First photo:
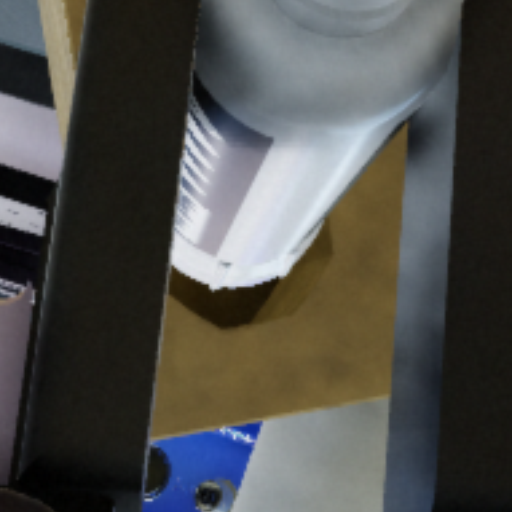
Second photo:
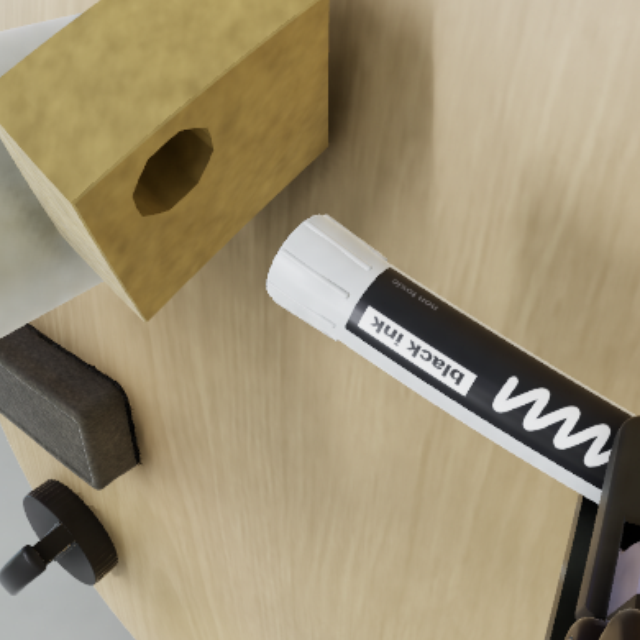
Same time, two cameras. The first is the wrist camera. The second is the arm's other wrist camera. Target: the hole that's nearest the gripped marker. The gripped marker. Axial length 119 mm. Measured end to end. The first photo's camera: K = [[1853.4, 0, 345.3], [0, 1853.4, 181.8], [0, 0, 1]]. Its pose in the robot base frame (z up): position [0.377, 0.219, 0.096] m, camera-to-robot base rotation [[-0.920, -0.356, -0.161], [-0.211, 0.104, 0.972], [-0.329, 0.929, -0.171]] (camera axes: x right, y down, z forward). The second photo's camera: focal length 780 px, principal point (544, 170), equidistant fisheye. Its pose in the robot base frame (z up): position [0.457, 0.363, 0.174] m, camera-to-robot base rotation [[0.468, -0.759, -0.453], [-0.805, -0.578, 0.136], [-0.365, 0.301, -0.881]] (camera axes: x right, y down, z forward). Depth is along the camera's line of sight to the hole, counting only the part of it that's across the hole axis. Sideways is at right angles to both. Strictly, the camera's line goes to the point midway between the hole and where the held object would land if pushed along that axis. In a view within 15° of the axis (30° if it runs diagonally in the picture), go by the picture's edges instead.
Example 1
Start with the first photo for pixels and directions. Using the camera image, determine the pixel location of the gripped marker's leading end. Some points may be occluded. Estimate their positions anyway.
(231, 198)

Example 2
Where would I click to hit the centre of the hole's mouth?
(240, 234)

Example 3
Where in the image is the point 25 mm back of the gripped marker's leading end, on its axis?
(250, 159)

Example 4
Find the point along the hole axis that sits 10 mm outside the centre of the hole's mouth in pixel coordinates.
(253, 228)

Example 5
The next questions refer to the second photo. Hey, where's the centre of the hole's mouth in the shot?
(174, 172)

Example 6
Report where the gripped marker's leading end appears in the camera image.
(297, 255)

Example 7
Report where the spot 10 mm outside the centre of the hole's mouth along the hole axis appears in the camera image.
(204, 200)

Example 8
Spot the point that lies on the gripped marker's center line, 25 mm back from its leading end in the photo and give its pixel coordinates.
(401, 326)

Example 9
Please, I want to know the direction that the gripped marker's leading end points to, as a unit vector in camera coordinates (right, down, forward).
[-0.85, -0.50, 0.16]

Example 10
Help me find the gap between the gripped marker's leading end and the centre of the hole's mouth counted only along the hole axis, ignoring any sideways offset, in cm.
3.57

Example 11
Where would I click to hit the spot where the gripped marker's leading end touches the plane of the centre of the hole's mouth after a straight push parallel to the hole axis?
(176, 150)

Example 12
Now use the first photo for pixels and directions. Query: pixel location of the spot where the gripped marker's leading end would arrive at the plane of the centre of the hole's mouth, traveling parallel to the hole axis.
(188, 225)

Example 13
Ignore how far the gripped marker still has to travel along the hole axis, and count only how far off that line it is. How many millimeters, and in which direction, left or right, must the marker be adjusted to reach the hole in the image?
6.6 mm, right

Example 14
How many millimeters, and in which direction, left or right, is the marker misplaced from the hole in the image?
6.6 mm, left

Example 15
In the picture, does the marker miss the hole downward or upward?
It misses upward in the picture.

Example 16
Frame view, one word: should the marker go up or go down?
down

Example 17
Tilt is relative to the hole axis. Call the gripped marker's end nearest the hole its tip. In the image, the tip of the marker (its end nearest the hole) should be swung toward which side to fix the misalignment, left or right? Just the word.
left

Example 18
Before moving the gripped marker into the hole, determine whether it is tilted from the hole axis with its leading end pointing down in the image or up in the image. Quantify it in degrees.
3 degrees down

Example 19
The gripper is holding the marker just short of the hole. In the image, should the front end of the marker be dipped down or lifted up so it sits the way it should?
up

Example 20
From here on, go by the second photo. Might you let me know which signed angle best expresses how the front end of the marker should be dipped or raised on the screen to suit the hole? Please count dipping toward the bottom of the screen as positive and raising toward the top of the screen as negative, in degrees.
-5°

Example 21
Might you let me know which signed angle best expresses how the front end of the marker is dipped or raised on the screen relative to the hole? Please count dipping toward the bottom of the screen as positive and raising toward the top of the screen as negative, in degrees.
+5°
